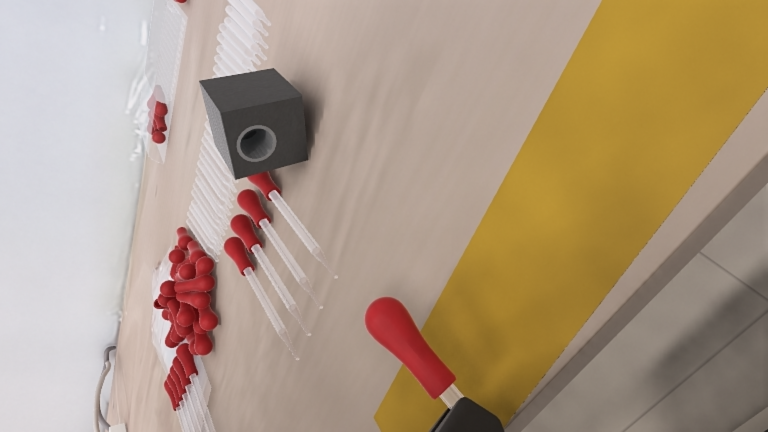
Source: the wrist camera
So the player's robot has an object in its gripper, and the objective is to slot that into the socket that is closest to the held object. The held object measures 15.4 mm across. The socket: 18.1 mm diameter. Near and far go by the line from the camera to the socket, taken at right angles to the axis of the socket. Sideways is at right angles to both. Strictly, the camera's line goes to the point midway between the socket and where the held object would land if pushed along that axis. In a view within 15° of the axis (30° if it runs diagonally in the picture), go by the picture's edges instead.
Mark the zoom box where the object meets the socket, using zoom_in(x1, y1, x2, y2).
zoom_in(130, 2, 560, 432)
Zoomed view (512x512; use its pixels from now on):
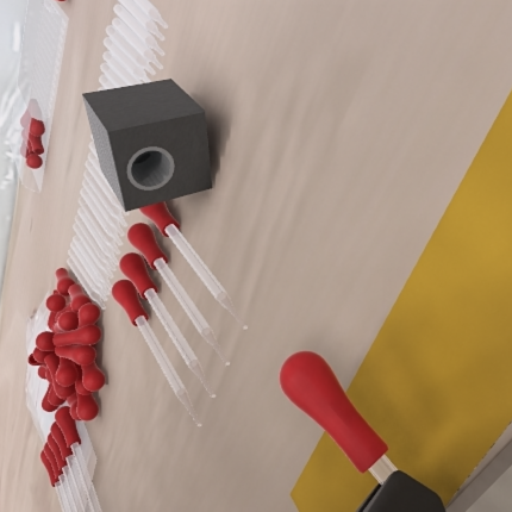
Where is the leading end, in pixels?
[288, 357]
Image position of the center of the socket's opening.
[151, 168]
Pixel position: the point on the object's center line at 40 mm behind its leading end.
[382, 468]
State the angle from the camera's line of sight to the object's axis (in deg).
79°
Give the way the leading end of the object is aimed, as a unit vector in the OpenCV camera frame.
[-0.65, -0.69, 0.32]
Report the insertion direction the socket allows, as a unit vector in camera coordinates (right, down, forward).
[-0.52, -0.56, 0.65]
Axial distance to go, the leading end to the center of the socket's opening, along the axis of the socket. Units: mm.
126 mm
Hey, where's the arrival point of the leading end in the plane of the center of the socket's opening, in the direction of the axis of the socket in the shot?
[151, 169]
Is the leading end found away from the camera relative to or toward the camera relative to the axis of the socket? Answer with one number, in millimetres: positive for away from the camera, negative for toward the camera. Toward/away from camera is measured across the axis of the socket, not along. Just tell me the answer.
1
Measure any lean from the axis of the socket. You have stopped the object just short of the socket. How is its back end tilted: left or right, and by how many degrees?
Right, 4°
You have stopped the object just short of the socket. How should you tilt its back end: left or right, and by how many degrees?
Left, 4°
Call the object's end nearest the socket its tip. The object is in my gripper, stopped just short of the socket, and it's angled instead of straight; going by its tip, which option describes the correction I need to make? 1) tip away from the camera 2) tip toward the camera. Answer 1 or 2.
1
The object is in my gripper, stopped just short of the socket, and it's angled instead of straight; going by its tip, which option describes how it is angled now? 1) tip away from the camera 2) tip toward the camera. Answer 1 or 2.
2
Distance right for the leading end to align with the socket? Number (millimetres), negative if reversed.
0
